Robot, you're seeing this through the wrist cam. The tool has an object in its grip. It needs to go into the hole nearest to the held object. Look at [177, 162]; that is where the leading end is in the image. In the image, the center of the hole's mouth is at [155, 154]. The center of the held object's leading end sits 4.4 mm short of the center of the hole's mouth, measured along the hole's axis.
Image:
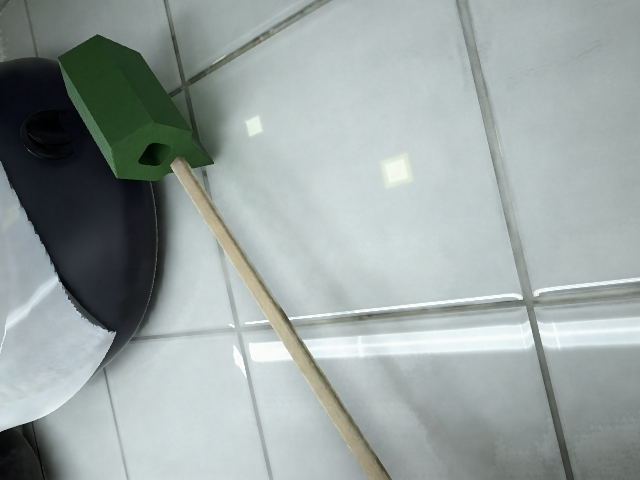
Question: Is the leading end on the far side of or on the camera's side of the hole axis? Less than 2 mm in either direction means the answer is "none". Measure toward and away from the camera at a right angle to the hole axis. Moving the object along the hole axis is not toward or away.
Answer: far side
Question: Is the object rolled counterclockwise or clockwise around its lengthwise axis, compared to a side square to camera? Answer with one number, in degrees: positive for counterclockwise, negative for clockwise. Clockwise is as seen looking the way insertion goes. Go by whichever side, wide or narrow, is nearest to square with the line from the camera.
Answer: 32
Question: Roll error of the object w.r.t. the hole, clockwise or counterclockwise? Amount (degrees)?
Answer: clockwise, 6°
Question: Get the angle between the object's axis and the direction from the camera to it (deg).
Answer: 55°
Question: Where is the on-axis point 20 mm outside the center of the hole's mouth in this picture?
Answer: [182, 197]
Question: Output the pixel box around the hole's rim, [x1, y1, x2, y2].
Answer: [135, 141, 173, 166]
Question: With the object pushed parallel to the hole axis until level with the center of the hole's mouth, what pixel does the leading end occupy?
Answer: [172, 153]
